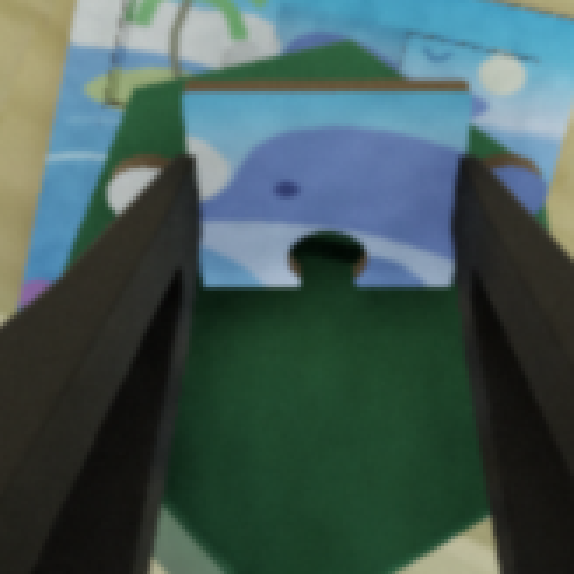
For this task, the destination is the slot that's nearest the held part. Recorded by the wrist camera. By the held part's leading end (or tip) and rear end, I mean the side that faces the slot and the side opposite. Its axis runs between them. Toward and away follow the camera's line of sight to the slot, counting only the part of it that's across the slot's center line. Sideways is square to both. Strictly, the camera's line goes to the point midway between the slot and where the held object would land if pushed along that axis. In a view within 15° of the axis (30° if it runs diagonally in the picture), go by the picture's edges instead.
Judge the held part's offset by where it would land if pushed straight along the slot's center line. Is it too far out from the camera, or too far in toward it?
Too far in toward the camera, 12 mm.

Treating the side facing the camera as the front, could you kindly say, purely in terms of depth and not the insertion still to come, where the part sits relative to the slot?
In front of it

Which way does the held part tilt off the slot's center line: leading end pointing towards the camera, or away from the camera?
Towards

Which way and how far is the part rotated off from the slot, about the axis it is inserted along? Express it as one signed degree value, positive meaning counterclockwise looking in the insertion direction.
+5°

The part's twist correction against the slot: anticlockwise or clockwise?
The twist correction is clockwise.

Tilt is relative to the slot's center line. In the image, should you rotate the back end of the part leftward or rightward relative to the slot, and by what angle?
Rightward, 16°
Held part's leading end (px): (327, 279)
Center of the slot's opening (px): (328, 249)
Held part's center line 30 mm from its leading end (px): (327, 137)
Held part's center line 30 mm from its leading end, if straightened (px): (371, 186)
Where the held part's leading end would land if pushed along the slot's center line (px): (312, 312)
